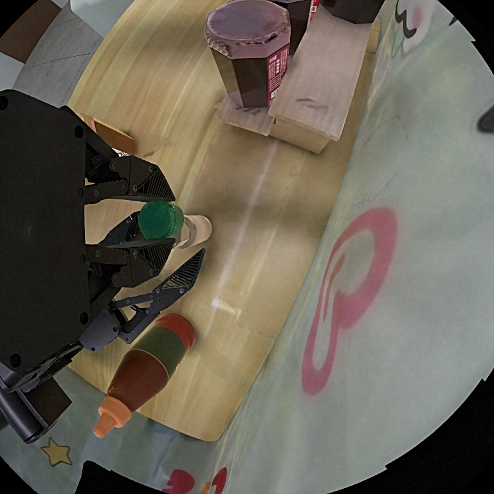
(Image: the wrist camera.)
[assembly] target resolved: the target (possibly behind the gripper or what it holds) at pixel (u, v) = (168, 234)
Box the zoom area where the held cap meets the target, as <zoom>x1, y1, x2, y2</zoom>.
<zoom>130, 160, 230, 260</zoom>
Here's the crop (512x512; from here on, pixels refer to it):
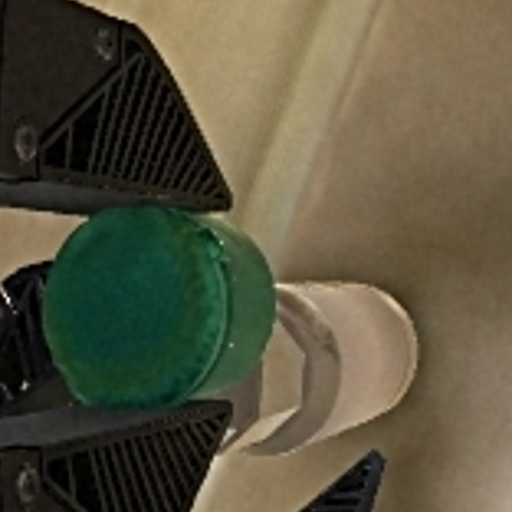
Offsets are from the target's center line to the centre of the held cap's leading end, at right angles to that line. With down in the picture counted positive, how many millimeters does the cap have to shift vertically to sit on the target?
14.4 mm
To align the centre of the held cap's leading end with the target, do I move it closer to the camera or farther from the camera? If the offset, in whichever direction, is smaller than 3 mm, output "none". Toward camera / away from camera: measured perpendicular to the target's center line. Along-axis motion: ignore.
Farther
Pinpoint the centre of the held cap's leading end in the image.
x=194, y=305
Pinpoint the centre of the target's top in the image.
x=198, y=383
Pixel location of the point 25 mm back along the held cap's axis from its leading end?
x=128, y=308
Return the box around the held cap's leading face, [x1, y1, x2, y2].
[117, 215, 277, 396]
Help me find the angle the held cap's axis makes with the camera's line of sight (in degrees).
26 deg
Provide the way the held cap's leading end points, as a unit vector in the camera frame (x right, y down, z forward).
[0.10, -0.13, 0.99]
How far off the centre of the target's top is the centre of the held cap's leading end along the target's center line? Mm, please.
5.4 mm
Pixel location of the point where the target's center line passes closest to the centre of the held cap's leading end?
x=186, y=386
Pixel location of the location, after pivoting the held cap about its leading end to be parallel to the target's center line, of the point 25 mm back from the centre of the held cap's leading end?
x=129, y=309
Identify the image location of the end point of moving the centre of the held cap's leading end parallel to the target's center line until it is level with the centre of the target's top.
x=206, y=305
